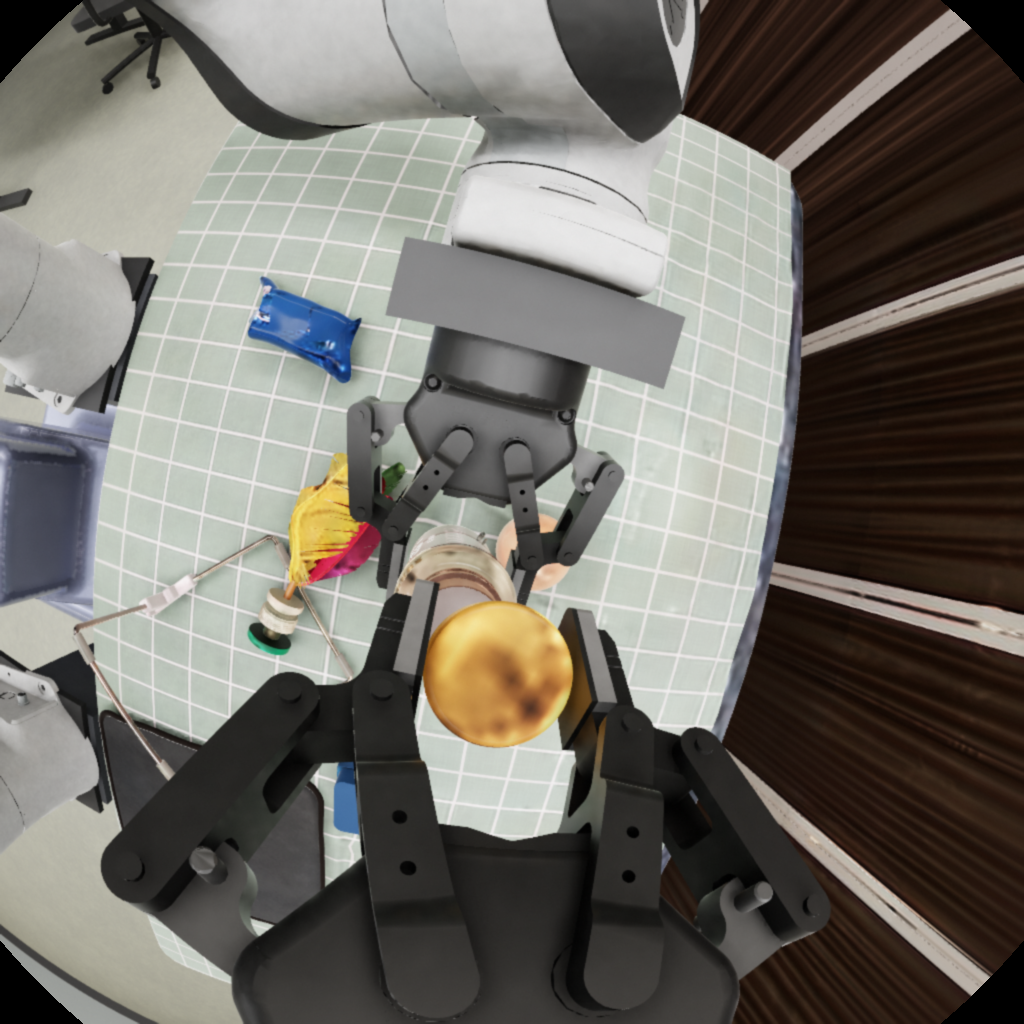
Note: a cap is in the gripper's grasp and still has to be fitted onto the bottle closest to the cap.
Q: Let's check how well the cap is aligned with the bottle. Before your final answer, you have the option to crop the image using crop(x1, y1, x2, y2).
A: crop(350, 530, 590, 770)
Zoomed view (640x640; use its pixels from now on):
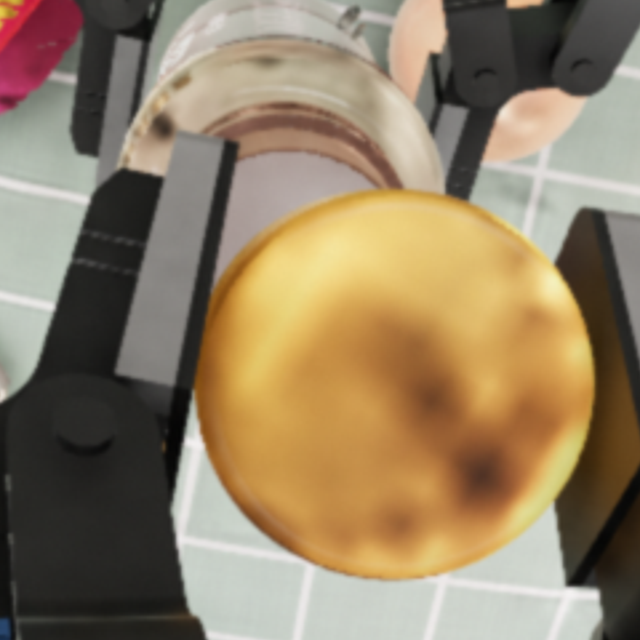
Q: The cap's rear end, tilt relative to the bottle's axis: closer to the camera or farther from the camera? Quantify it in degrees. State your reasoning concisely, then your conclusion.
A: Leading end at [378, 371]
10 mm back along its center line: [392, 382]
If it were straight, that would be at [388, 407]
The difference has a component of 22.3 px closer to the camera
At about 9.02 px/mm, that's 22.3 / 9.02 = 2.5 mm
Its rear end leans asin(2.5 / 10) = 14° that way, so its leading end points farther from the camera
Final answer: 14 deg closer
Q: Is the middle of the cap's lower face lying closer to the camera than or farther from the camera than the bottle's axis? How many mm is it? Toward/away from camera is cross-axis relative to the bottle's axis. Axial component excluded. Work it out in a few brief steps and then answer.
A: Leading end at [378, 371], bottle at [288, 273]
Gap along the axis ≈ 34.4 mm
Pushed straight on, it lands at [354, 278]
Its miss has a component of 15.3 px farther from the camera
Scale that way ≈ 7.05 px/mm
Offset = 15.3 / 7.05 = 2.2 mm
Final answer: 2.2 mm farther
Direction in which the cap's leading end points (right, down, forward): [-0.17, 0.22, 0.96]
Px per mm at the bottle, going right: 7.4
